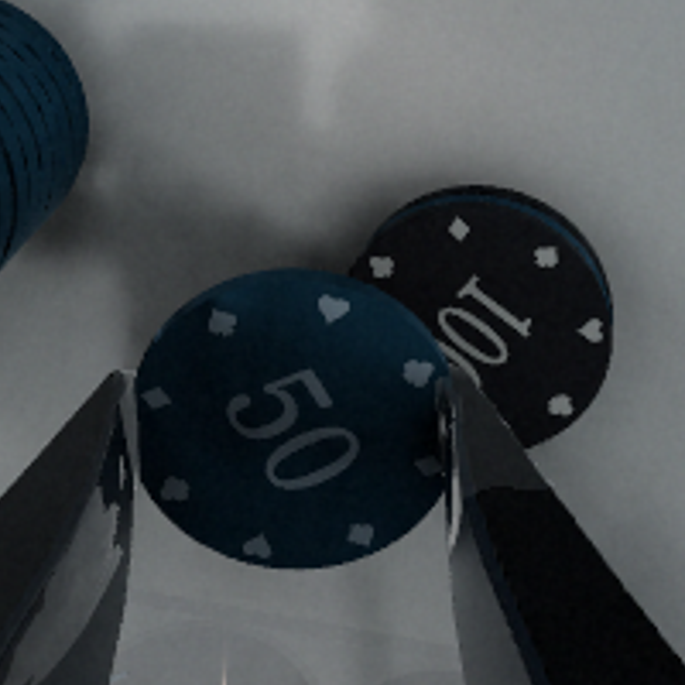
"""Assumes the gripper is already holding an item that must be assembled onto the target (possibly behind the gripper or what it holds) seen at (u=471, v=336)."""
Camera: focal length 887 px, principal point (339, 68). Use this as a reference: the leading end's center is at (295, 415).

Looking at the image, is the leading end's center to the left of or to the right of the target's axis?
Left

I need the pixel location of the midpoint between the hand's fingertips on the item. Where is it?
(294, 413)

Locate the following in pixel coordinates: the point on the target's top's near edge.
(495, 209)

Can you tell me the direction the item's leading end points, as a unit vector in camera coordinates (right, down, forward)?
[0.01, -0.25, 0.97]

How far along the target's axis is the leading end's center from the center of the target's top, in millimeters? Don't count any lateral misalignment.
24 mm

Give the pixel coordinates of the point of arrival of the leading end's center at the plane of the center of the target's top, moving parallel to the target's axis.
(327, 315)
